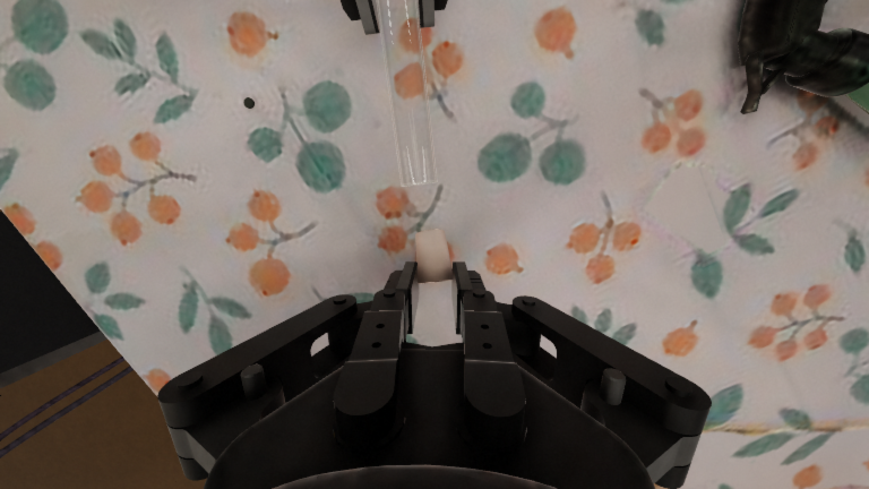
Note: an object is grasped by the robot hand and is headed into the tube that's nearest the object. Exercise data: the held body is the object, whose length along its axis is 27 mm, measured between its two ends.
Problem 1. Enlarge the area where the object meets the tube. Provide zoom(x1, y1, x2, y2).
zoom(360, 160, 510, 310)
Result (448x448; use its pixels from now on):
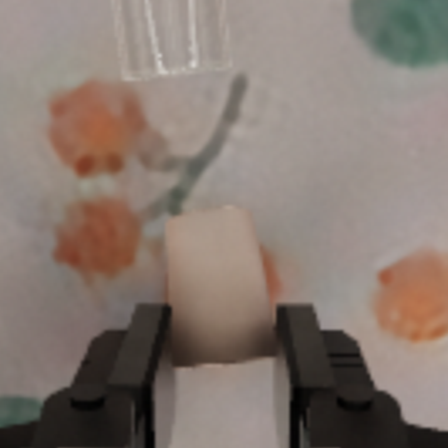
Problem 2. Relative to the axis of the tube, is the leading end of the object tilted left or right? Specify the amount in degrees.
0 degrees
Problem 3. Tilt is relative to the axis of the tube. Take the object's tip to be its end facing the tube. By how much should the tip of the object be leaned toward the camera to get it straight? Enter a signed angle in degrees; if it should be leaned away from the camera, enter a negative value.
19°
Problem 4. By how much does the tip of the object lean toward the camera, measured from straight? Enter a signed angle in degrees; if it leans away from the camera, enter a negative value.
-19°
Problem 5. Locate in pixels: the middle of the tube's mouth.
(177, 74)
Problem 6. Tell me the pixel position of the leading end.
(208, 216)
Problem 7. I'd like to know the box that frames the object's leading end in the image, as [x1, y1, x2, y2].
[165, 206, 252, 225]
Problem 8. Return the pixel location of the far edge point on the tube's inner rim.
(178, 75)
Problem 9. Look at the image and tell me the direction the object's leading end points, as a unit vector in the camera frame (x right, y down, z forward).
[-0.12, -0.98, 0.14]
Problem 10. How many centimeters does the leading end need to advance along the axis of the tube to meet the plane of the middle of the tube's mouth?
2.6 cm
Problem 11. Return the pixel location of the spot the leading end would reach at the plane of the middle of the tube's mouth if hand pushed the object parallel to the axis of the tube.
(191, 72)
